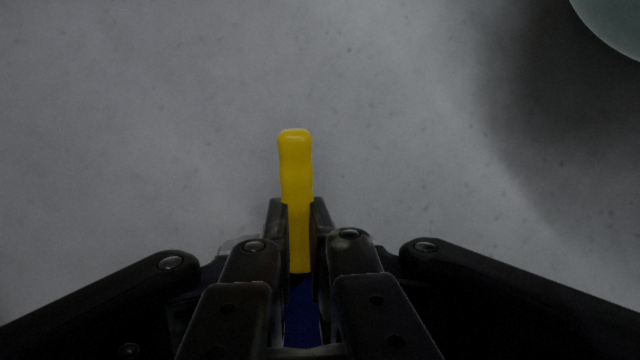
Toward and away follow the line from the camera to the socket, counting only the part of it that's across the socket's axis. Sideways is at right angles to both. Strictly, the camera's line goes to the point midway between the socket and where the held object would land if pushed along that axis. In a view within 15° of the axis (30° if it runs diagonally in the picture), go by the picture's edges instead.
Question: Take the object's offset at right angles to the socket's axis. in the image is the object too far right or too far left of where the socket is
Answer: too far right
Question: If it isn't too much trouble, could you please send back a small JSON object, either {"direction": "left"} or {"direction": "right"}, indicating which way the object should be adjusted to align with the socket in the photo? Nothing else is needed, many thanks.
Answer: {"direction": "left"}
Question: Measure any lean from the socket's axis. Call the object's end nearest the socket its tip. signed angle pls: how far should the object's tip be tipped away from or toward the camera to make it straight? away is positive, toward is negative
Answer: +8°
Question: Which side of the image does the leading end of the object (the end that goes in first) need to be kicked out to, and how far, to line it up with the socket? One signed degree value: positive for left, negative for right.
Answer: -17°
